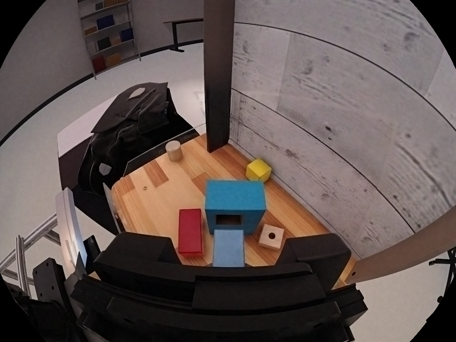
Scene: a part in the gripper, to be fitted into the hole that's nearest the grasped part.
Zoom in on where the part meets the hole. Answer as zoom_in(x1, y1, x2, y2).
zoom_in(190, 200, 290, 300)
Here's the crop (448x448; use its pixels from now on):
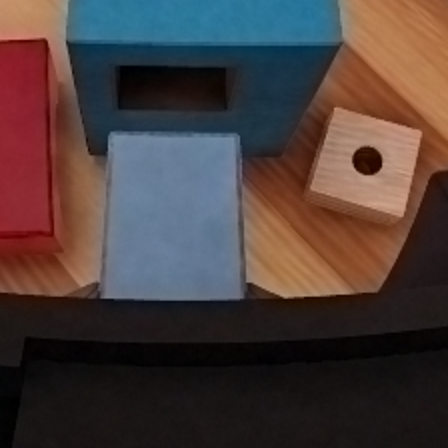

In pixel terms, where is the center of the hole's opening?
[174, 90]

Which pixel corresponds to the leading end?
[173, 161]

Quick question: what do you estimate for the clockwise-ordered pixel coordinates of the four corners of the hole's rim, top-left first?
[114, 65], [238, 66], [226, 110], [117, 109]

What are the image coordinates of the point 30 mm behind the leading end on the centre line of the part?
[172, 283]

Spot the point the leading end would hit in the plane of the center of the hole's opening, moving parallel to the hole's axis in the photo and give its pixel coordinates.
[173, 79]

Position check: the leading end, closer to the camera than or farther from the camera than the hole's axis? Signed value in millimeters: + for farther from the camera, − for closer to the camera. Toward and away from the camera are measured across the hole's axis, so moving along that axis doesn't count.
-6.7

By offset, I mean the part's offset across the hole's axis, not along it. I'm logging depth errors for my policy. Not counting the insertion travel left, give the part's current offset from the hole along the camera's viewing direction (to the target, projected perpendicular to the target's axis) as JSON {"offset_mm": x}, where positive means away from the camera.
{"offset_mm": -6.7}

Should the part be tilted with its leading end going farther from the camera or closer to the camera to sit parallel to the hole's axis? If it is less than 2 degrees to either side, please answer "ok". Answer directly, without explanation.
closer
